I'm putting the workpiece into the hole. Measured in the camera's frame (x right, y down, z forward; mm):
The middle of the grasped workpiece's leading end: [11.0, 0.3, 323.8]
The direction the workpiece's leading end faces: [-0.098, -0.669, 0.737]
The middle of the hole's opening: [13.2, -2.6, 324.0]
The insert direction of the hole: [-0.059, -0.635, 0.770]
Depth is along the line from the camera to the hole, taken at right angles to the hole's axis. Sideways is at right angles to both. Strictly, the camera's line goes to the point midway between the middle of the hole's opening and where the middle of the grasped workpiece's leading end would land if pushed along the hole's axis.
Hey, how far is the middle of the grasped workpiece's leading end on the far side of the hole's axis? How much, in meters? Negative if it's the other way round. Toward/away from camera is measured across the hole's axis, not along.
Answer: 0.002
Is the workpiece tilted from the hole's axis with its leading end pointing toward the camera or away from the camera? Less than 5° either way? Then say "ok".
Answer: ok
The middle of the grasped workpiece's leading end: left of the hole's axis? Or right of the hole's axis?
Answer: Left
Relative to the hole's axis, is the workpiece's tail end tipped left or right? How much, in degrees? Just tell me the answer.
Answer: 2° right
